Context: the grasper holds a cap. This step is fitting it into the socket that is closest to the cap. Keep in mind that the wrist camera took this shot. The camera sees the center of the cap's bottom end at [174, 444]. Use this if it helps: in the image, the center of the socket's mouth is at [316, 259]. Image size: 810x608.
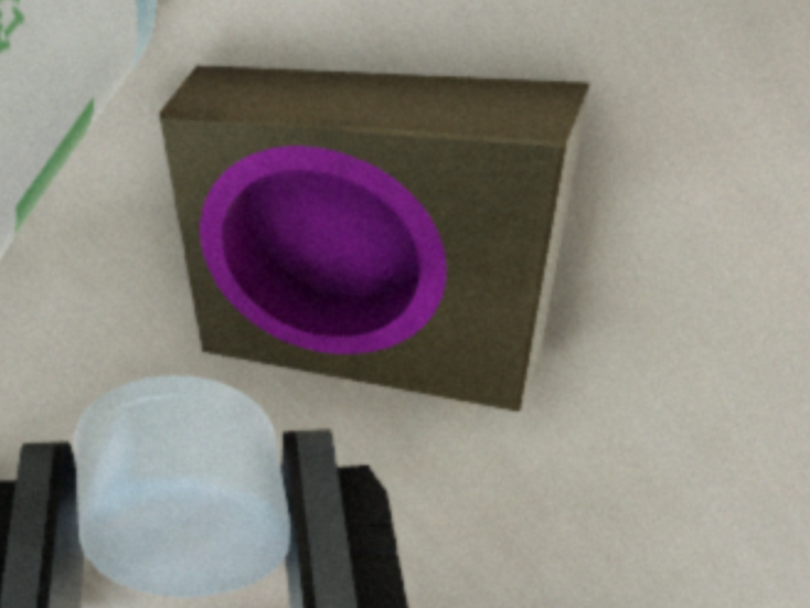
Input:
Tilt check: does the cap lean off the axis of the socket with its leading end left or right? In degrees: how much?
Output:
Left, 23°

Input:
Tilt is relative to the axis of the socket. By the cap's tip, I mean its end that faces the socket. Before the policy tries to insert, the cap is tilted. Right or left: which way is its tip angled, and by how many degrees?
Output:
Left, 23 degrees

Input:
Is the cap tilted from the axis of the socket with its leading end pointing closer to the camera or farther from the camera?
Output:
Farther

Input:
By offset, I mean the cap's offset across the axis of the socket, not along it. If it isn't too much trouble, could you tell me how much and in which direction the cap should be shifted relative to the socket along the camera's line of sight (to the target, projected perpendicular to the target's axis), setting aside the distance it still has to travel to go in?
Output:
8.8 mm toward the camera

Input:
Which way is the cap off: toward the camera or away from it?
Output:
Away from the camera, 8.8 mm.

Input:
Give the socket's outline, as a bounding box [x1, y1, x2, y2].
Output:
[222, 170, 419, 336]

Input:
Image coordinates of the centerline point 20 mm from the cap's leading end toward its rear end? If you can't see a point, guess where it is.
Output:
[173, 548]

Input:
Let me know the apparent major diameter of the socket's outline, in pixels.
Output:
205 px

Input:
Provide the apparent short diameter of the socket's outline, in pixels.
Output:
157 px

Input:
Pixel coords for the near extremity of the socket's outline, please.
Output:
[362, 183]

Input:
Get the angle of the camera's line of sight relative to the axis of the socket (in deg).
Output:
42°

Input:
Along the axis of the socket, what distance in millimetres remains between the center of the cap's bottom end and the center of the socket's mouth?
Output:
42.5 mm

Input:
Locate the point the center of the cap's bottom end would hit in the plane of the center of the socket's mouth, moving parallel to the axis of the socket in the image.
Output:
[272, 277]
